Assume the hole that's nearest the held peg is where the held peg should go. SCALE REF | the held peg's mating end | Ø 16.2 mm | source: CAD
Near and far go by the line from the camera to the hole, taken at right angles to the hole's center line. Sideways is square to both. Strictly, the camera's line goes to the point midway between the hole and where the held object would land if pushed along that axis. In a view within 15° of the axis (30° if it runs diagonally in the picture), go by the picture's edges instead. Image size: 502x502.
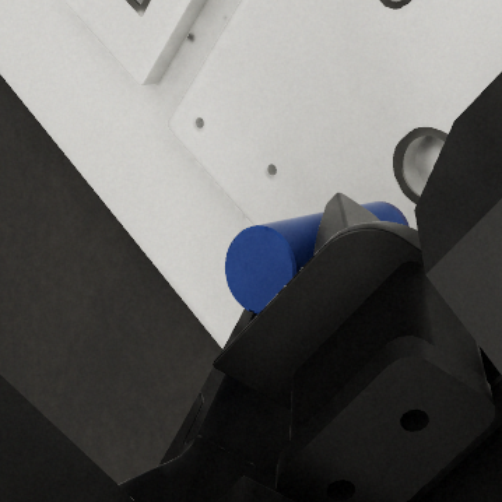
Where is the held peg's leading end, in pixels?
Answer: (381, 235)
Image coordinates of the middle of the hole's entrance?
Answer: (429, 168)
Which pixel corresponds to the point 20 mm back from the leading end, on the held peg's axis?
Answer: (338, 247)
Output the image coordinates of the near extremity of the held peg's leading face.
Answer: (409, 223)
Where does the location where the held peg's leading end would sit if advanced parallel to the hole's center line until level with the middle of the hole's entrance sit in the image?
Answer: (432, 209)
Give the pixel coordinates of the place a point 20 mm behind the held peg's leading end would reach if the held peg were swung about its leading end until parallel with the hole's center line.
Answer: (333, 259)
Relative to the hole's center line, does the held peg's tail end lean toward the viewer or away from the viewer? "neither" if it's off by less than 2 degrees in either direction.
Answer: Toward
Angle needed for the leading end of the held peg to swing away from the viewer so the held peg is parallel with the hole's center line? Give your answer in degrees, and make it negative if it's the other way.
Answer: -7
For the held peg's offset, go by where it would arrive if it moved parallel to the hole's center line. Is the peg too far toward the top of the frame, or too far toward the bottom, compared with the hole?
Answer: Too far toward the bottom
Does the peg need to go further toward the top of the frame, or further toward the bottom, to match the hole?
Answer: Further toward the top
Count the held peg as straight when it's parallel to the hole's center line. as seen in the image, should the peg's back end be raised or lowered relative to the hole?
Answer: it should be lowered.
